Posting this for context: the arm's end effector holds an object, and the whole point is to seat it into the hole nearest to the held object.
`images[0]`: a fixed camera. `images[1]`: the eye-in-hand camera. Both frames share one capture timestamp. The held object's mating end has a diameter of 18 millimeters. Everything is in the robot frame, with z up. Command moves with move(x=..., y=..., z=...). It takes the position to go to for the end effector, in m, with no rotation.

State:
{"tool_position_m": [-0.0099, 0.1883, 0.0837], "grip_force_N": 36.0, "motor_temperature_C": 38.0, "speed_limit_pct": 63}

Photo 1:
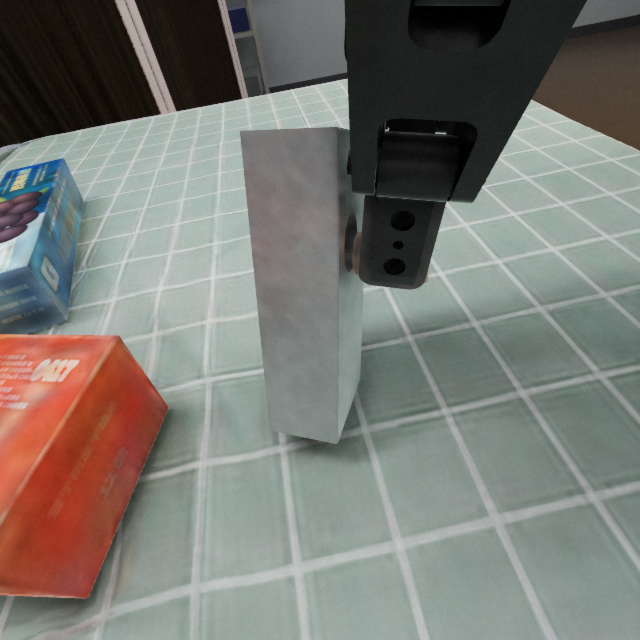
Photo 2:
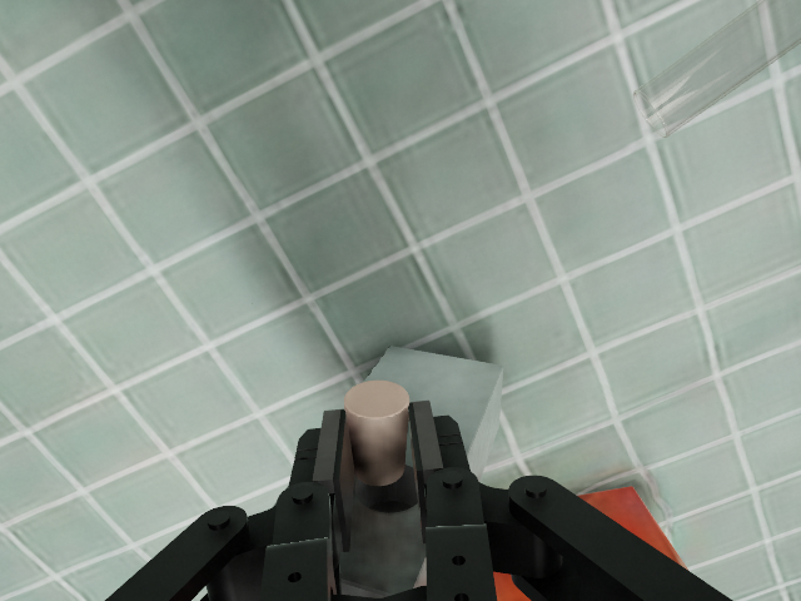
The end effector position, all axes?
[-0.0099, 0.1883, 0.0837]
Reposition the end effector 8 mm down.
move(x=-0.0099, y=0.1883, z=0.0757)
